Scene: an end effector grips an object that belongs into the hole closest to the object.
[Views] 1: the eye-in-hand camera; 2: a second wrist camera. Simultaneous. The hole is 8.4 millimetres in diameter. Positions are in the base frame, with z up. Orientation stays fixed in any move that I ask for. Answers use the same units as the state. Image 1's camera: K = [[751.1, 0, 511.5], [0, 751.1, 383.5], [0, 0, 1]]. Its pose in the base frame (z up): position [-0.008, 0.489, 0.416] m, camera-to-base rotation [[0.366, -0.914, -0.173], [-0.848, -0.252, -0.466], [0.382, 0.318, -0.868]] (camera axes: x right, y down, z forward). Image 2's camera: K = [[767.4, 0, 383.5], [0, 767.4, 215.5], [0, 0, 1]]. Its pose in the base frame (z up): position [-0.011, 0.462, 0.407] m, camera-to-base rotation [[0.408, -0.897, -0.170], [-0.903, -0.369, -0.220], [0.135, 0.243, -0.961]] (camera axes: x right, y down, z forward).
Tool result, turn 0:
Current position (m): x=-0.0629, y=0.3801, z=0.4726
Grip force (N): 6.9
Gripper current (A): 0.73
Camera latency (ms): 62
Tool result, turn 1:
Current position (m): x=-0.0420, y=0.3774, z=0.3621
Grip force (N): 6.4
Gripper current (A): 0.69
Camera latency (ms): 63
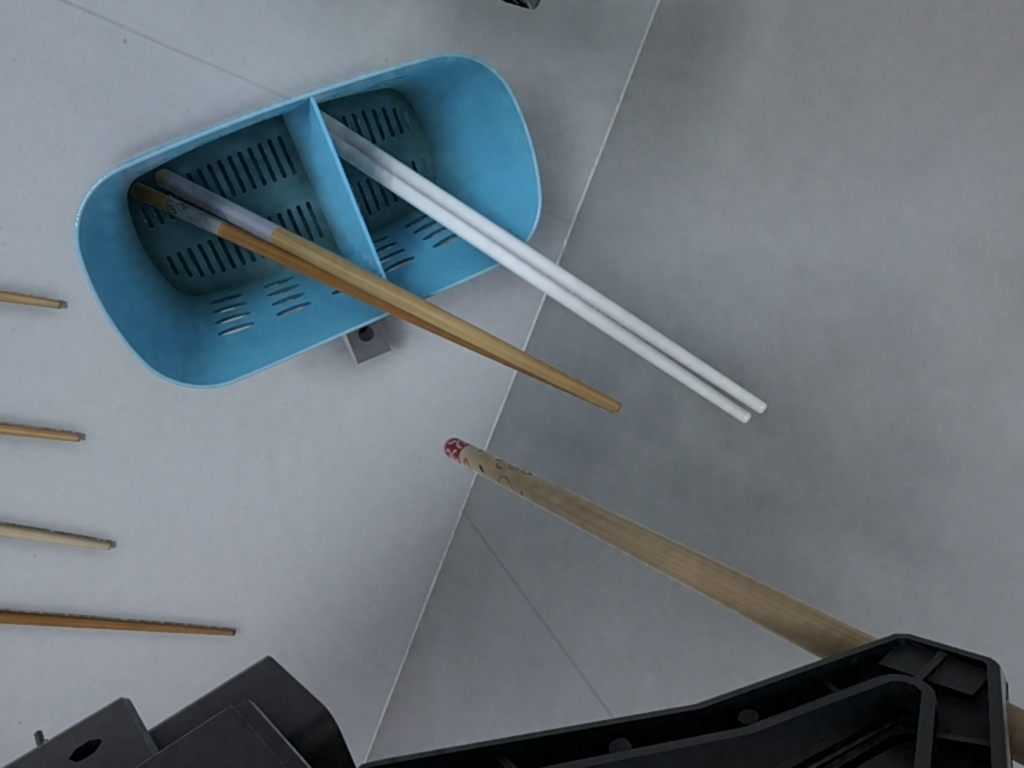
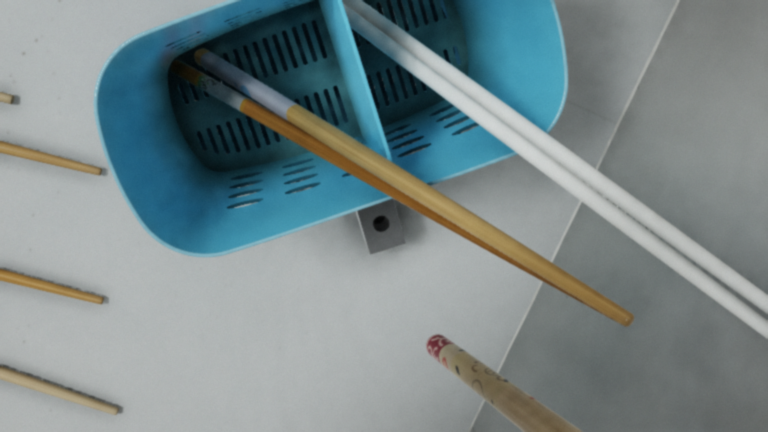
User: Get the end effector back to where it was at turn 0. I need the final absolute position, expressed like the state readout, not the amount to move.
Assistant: x=-0.0629, y=0.3801, z=0.4726
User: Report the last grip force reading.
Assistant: 6.4 N
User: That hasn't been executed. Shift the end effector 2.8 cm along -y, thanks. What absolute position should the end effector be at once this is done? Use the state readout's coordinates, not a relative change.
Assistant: x=-0.0420, y=0.3494, z=0.3621
